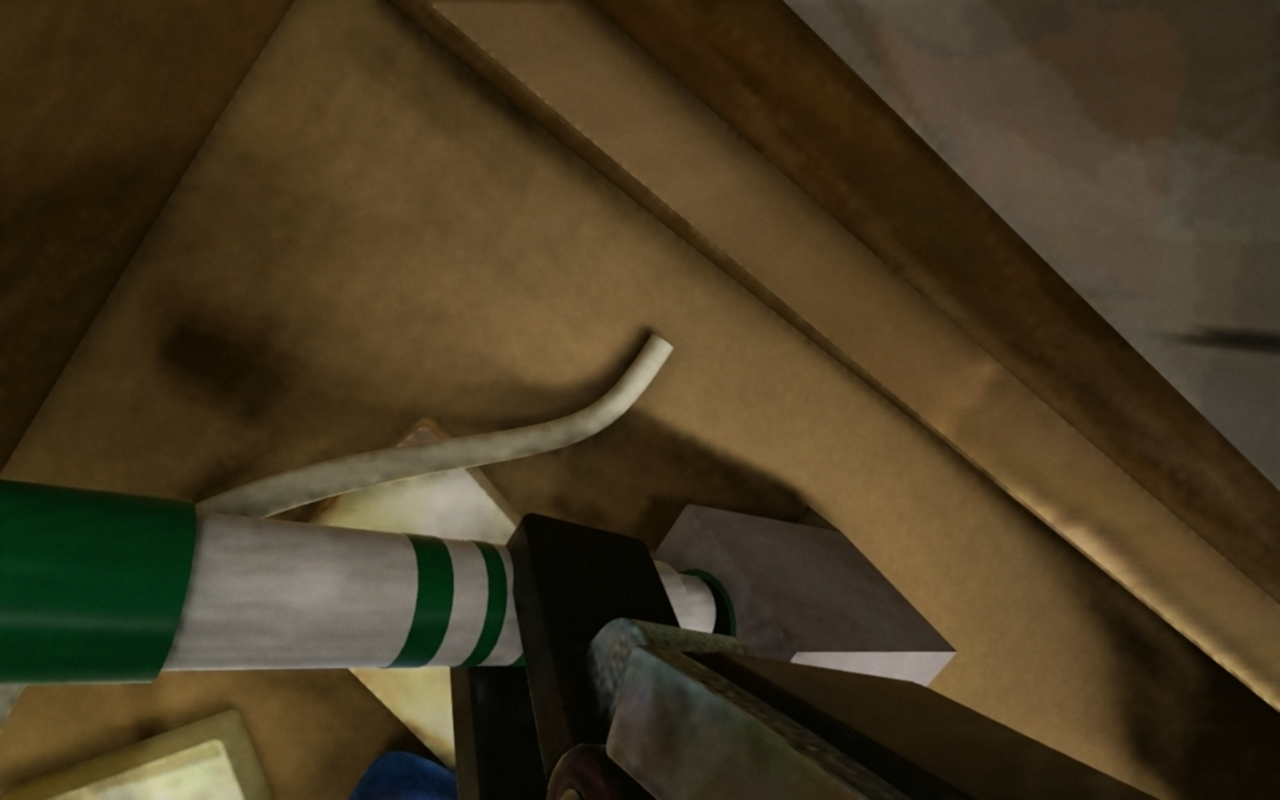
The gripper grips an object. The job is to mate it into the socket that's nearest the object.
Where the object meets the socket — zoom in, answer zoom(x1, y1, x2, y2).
zoom(390, 280, 910, 800)
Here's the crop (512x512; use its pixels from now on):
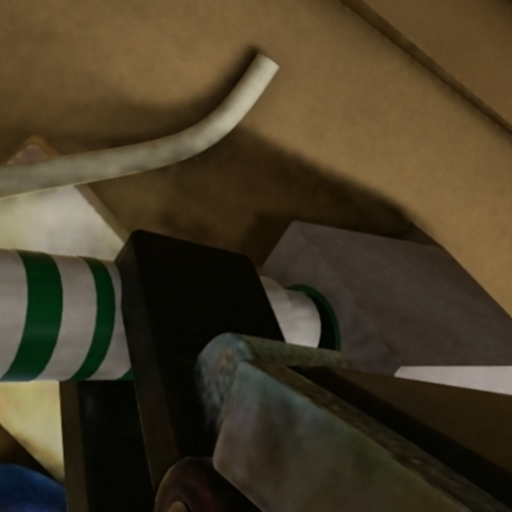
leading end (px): (294,327)
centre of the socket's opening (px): (297,343)
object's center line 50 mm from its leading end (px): (46,315)
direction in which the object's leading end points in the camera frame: [0.75, 0.22, 0.63]
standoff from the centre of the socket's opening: 2.4 mm
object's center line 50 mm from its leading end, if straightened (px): (46,315)
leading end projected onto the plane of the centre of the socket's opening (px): (303,327)
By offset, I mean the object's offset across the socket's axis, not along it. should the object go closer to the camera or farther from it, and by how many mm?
farther from the camera, 1.6 mm
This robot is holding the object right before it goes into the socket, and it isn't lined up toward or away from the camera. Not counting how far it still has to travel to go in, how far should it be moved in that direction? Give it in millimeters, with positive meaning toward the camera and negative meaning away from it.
-1.6 mm
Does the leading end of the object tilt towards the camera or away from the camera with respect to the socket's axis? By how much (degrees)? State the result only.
towards, 0.2°
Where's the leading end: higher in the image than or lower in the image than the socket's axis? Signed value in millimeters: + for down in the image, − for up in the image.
-2.7
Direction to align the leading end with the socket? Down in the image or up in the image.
down
